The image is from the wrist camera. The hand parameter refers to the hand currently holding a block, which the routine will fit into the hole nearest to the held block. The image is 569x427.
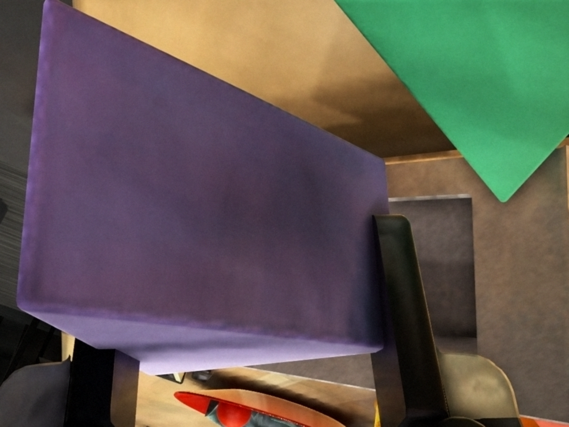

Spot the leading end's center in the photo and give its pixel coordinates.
x=255, y=279
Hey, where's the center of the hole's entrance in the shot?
x=345, y=271
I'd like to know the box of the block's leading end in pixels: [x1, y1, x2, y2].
[150, 158, 404, 376]
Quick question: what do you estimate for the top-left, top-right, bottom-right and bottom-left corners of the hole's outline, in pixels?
x=245, y=205, x=472, y=193, x=477, y=358, x=248, y=330
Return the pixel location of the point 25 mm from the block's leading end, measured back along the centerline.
x=169, y=264
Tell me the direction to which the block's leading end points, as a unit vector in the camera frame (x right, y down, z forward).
[0.66, 0.20, 0.73]
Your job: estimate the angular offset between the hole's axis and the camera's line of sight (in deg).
36.1
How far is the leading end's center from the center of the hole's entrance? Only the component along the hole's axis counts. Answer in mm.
39 mm
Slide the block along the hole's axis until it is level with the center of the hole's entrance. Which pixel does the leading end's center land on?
x=353, y=268
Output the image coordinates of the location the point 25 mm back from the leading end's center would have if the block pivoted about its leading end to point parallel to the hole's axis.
x=168, y=289
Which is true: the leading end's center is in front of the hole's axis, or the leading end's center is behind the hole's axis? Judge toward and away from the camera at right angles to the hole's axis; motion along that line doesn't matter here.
In front
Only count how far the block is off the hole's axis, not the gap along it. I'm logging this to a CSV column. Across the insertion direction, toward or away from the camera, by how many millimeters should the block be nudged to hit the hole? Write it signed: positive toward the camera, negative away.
-3
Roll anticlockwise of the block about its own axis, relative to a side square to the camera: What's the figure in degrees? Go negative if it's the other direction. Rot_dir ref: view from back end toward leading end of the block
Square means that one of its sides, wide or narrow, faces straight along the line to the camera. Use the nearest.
16.4
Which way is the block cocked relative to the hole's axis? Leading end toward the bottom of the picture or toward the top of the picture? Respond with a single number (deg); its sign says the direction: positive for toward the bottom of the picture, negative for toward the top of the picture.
11.7
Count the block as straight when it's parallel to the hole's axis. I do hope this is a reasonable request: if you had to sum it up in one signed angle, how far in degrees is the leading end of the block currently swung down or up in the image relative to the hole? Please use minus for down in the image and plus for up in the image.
-11.7°
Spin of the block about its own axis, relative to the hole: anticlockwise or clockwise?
Anticlockwise
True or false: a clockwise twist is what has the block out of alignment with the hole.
False
